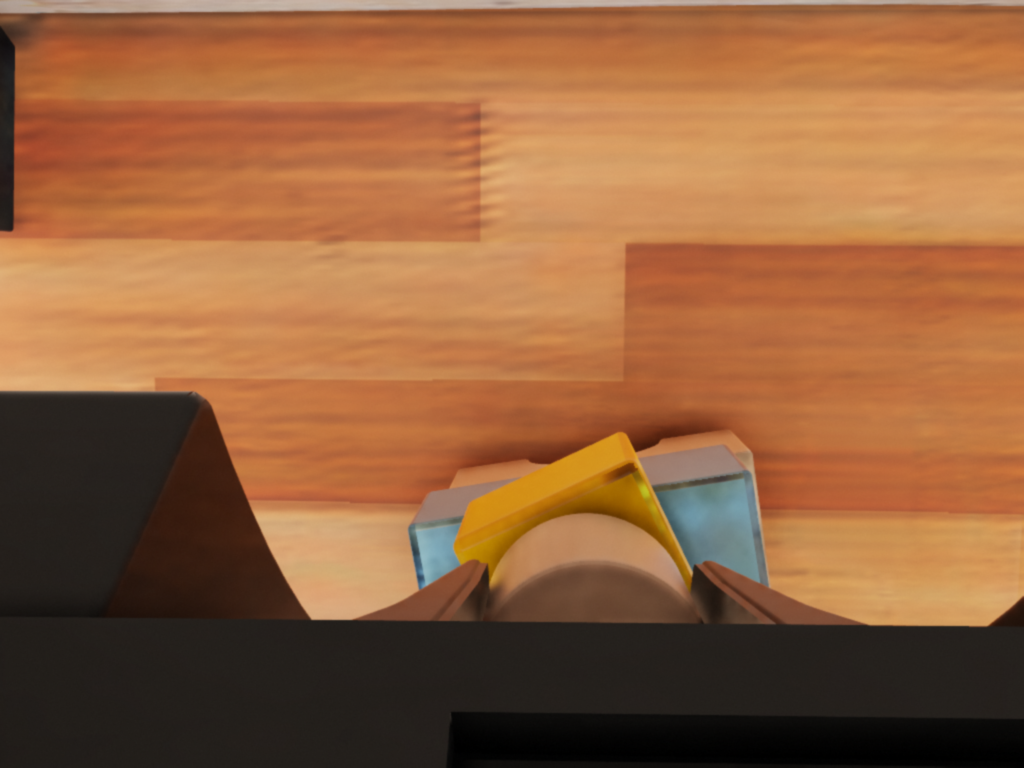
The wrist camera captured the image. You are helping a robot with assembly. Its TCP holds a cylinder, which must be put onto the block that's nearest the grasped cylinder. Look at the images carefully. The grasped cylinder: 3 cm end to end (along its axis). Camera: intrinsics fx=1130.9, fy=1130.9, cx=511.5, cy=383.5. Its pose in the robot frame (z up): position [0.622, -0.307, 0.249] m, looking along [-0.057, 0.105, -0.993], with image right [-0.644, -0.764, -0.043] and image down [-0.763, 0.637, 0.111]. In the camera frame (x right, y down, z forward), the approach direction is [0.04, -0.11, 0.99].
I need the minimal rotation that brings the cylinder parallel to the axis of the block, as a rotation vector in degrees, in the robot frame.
[-2, -1, 0]
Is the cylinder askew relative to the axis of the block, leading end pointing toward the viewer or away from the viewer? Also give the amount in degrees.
2 deg away
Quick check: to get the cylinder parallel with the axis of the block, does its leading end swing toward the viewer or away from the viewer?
Toward
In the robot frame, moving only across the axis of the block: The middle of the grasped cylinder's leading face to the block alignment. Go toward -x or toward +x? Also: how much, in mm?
1.9 mm +x
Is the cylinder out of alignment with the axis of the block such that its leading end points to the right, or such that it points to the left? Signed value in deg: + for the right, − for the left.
0
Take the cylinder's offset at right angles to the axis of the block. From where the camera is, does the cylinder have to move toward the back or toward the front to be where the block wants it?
front
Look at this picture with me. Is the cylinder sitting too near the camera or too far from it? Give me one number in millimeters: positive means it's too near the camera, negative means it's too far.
-2.3 mm
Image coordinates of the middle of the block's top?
(584, 591)
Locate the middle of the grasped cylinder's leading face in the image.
(586, 611)
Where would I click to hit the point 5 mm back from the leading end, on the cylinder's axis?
(587, 621)
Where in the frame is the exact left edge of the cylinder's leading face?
(485, 617)
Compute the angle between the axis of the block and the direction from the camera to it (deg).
17
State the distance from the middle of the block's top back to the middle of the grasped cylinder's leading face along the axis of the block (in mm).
2.1
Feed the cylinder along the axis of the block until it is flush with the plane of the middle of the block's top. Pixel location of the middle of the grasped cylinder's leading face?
(586, 607)
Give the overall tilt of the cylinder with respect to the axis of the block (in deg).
2
